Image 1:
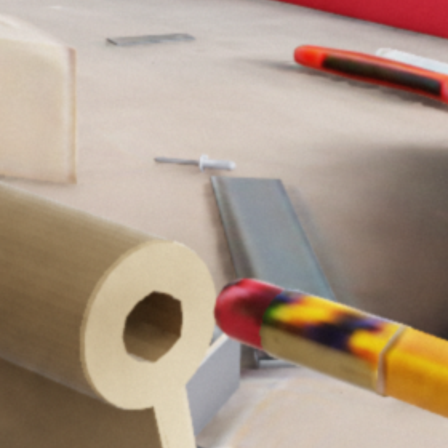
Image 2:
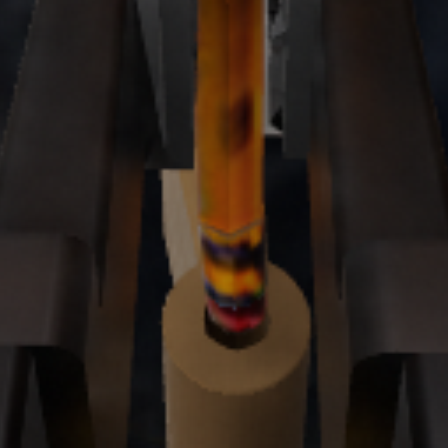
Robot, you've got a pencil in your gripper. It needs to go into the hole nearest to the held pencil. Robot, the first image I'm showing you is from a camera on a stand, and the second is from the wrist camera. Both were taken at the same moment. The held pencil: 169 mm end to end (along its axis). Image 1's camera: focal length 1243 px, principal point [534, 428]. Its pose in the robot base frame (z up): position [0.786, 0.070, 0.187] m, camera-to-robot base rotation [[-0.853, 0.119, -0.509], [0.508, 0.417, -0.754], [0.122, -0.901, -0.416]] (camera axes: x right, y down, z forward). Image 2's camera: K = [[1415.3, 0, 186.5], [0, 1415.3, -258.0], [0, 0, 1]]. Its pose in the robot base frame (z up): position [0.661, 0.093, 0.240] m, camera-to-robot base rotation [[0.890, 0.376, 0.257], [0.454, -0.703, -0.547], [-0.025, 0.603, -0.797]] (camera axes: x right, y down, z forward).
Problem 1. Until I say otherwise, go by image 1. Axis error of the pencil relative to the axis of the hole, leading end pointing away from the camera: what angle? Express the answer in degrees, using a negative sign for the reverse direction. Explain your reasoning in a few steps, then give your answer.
If it were straight, the pencil would be seen about 50° from end-on
It's seen about 51° from end-on
Its rear end leans 51 - 50 = 1° further from the camera, so its leading end points nearer to the camera
Final answer: -1
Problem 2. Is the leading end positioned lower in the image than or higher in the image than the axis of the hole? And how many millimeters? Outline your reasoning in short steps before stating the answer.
Leading end at [231, 304], hole at [154, 327]
Gap along the axis ≈ 12.2 mm
Pushed straight in, it lands at [154, 276]
Its miss has a component of 47.6 px toward the top of the picture
Scale that way ≈ 8.48 px/mm
Offset = 47.6 / 8.48 = 5.6 mm
Final answer: Higher, 5.6 mm
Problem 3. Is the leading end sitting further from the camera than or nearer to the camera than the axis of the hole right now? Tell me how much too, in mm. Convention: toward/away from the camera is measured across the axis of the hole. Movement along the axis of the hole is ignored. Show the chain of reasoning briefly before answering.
Image 1: leading end at [231, 304], hole at [154, 327]
Image 2: leading end at [236, 313], hole at [236, 319]
Let g be the gap along the axis, d the offset away from image 1's camera, and s the offset downward in image 1
s ≈ -5.6 mm
In image 1 it looks 6.8 mm out along the axis: 0.73 g + 0.68 d + 0.02 s = 6.8
In image 2 it looks 0.0 mm across the axis (right is positive): -0.89 d + 0.46 s = 0.0
Solving: g = 12.2 mm, d = -2.9 mm
Final answer: Nearer, 2.9 mm
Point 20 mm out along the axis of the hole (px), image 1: [282, 376]
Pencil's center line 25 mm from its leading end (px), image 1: [413, 369]
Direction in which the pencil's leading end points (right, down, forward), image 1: [-0.86, -0.31, 0.41]
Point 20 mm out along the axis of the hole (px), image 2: [237, 236]
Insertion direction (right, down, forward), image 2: [0.01, 0.80, 0.60]
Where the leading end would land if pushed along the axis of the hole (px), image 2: [236, 363]
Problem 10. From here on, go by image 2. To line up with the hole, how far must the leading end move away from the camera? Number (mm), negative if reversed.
6.3
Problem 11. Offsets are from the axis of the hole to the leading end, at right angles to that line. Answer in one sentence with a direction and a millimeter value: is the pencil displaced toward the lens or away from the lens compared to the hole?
It is displaced 6.3 mm toward the lens.
